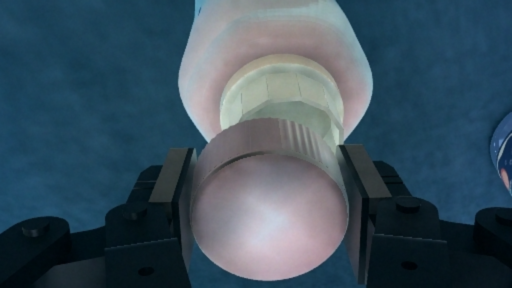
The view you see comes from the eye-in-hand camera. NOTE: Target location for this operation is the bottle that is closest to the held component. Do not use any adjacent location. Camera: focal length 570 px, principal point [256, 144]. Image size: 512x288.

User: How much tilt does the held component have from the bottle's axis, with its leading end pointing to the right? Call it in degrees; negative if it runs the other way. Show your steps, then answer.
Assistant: Leading end at [266, 182]
10 mm back along its center line: [268, 203]
If it were straight, that would be at [269, 207]
The difference has a component of 0.6 px to the left
At about 3.88 px/mm, that's 0.6 / 3.88 = 0.2 mm
Its back end leans asin(0.2 / 10) = 1° that way, so its leading end points to the right
So: 1
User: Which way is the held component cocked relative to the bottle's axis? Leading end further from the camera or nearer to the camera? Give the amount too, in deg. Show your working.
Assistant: Leading end at [266, 182]
10 mm back along its center line: [268, 203]
If it were straight, that would be at [269, 207]
The difference has a component of 3.3 px nearer to the camera
At about 2.93 px/mm, that's 3.3 / 2.93 = 1.1 mm
Its back end leans asin(1.1 / 10) = 6° that way, so its leading end points further from the camera
So: 6° further
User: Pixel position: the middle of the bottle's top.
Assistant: [286, 146]
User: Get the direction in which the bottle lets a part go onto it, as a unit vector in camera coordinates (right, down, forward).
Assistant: [-0.05, -0.57, 0.82]
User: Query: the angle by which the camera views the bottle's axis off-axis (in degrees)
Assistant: 36
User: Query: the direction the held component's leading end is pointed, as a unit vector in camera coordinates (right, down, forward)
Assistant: [-0.02, -0.48, 0.88]
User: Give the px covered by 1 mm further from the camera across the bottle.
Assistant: 2.8
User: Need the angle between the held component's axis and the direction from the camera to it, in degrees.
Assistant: 33
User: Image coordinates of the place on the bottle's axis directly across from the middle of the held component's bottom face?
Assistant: [292, 178]
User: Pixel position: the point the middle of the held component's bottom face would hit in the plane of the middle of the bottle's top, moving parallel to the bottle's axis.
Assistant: [263, 150]
